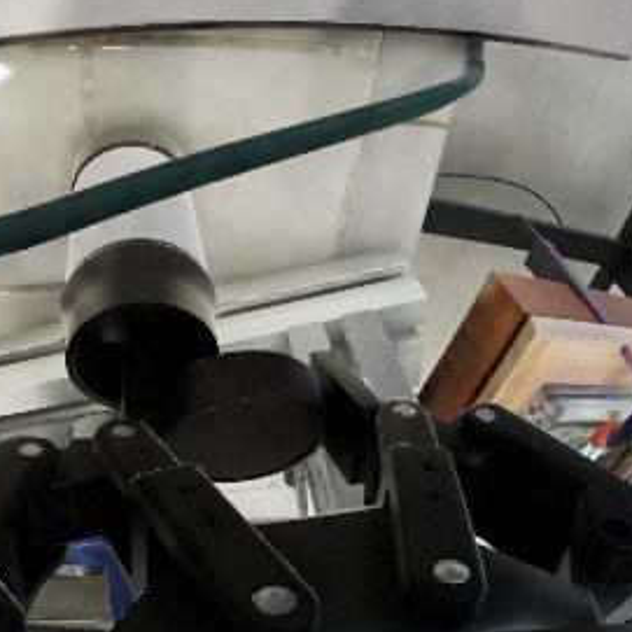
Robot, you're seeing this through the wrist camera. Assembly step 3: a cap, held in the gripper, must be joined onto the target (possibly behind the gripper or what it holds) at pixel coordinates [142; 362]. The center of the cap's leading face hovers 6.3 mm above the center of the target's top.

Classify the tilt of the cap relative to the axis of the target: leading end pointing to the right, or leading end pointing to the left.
right
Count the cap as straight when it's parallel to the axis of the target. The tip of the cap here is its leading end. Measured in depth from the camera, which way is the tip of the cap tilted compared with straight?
Toward the camera
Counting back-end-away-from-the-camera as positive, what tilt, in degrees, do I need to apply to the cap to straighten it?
-8 degrees
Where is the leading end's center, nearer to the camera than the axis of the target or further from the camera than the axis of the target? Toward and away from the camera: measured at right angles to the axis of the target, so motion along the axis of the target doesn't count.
further
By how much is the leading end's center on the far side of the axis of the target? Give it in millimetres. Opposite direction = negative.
13
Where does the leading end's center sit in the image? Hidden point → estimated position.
(235,401)
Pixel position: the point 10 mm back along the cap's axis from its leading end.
(240,433)
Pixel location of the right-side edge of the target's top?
(219,350)
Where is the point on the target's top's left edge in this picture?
(66,373)
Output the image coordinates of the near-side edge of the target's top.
(129,303)
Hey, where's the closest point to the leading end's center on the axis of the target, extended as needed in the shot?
(143,379)
